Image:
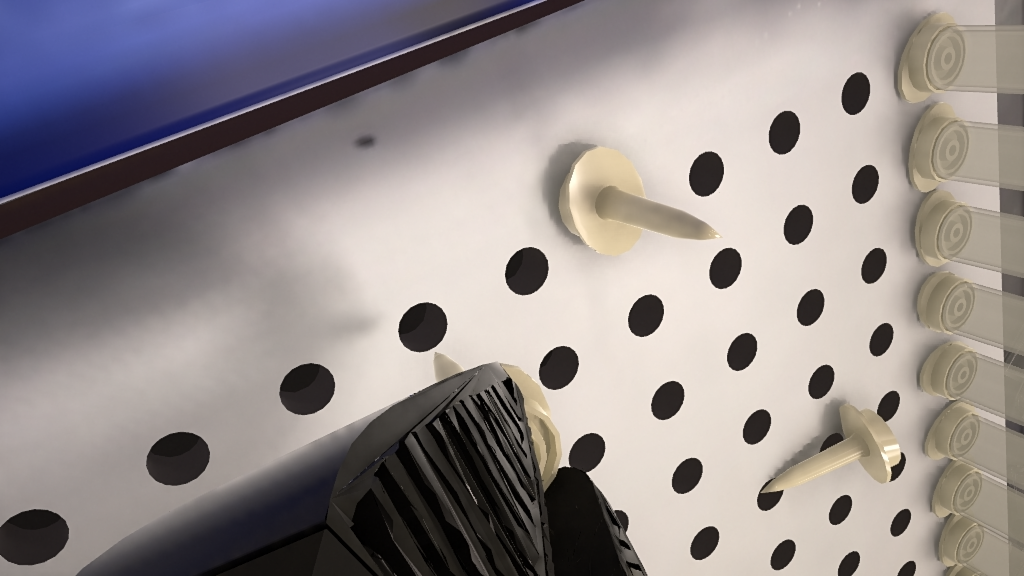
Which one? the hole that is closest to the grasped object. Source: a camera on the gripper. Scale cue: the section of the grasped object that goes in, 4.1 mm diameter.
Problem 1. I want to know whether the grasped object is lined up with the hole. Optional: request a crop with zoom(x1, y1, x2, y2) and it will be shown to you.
zoom(340, 270, 500, 430)
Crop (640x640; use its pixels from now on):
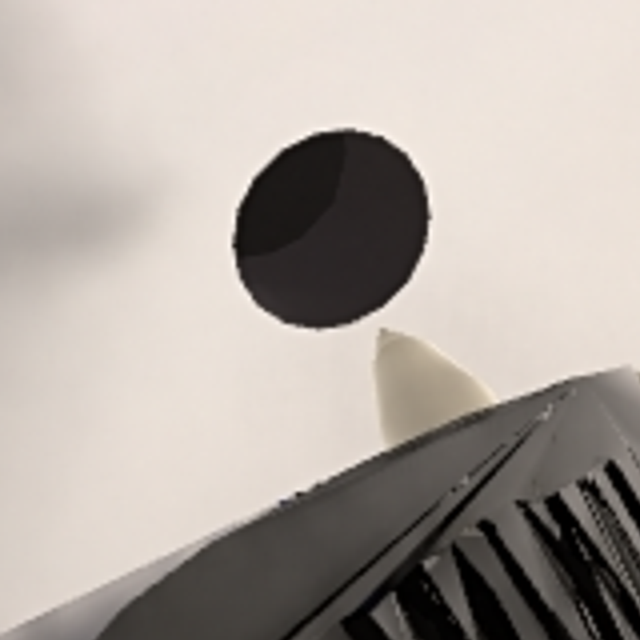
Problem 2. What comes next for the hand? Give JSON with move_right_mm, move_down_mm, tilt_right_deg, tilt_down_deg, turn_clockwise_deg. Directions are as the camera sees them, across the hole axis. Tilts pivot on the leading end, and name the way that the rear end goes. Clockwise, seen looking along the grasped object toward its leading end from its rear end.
{"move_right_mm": 3.6, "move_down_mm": 0.9, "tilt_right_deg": 9, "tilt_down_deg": -1, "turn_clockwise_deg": 0}
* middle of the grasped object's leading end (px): (379, 327)
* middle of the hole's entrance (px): (333, 230)
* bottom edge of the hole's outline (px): (336, 328)
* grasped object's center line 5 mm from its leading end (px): (407, 372)
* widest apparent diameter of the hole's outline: 213 px
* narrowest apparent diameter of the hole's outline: 182 px
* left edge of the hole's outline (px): (232, 247)
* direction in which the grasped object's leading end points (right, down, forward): [-0.32, -0.31, 0.90]
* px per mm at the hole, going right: 19.6
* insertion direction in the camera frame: [-0.47, -0.27, 0.84]
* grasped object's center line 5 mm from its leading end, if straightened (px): (424, 367)
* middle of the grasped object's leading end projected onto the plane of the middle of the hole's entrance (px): (262, 224)
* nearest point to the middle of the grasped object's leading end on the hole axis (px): (455, 331)
